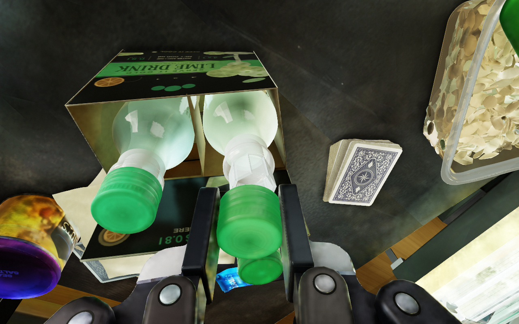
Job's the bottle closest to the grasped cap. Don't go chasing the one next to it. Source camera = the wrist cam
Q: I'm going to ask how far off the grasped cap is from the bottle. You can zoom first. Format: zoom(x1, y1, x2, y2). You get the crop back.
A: zoom(170, 130, 300, 260)
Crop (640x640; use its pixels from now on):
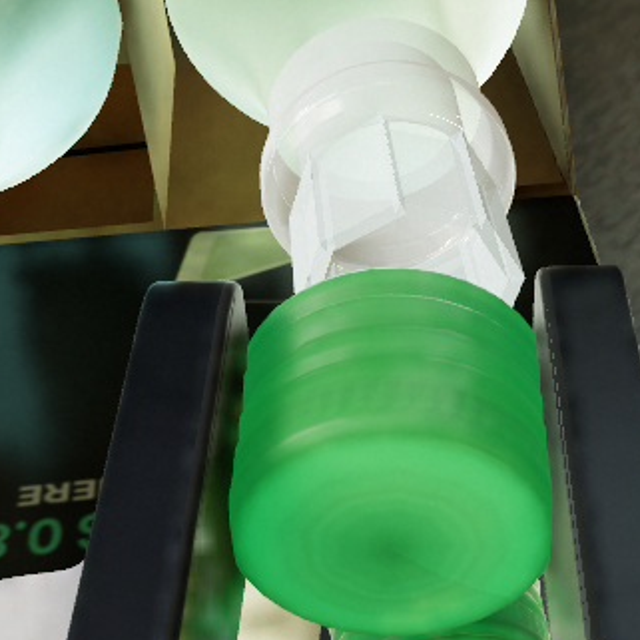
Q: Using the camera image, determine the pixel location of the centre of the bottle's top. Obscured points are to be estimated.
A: (410, 295)
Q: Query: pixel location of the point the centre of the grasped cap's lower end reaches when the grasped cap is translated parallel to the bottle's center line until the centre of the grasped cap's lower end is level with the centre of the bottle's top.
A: (386, 314)
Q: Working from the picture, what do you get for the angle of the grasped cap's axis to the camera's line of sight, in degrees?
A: 45°
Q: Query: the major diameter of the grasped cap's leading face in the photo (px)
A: 297 px
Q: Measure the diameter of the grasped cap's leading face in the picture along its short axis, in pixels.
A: 212 px
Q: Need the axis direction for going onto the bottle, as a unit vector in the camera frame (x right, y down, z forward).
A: [-0.14, -0.55, 0.83]
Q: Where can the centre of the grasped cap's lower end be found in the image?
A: (394, 368)
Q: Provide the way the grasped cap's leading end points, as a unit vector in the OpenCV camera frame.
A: [-0.02, -0.59, 0.81]
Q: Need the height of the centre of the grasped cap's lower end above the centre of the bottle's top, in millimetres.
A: 7 mm
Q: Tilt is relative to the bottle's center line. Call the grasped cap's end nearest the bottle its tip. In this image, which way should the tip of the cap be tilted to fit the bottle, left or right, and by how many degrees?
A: Left, 7 degrees
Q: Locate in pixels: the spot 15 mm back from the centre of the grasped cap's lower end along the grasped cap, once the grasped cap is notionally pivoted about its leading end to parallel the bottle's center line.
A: (417, 504)
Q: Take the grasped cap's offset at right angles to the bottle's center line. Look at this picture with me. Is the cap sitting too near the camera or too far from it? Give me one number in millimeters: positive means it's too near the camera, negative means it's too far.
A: -2 mm
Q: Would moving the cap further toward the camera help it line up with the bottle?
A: Yes
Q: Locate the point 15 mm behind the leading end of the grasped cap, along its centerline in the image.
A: (393, 512)
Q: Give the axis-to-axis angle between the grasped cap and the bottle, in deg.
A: 7°
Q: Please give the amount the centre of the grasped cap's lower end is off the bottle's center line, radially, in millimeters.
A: 3 mm
